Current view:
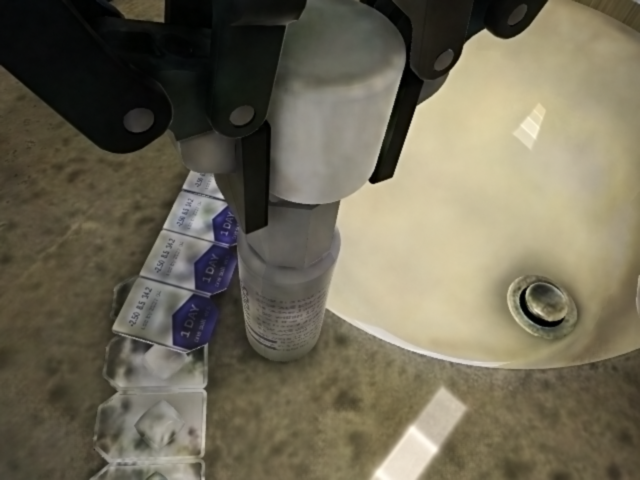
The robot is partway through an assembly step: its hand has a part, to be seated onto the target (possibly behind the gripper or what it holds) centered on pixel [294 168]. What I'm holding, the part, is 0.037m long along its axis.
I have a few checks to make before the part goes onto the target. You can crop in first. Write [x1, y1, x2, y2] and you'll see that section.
[130, 0, 460, 330]
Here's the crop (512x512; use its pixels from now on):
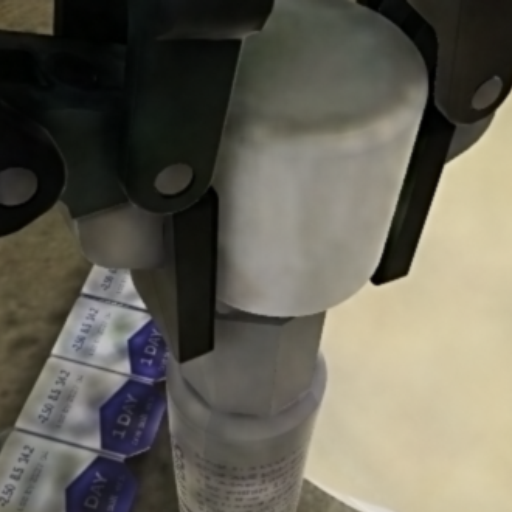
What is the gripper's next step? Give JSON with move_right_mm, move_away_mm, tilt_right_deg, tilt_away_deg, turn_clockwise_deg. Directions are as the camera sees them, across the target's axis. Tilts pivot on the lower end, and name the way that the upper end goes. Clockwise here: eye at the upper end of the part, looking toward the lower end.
{"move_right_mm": -4.1, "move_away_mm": 1.6, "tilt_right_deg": 0, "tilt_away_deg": 1, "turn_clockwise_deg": 0}
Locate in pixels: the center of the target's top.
x=255, y=262
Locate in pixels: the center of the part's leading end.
x=279, y=242
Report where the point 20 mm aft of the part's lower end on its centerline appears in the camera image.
x=289, y=154
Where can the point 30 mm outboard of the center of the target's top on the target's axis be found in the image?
x=264, y=129
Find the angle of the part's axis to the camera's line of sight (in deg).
42
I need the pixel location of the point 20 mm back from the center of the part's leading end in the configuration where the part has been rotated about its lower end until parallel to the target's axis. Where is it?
x=289, y=152
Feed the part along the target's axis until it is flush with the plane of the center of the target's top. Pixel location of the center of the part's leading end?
x=276, y=270
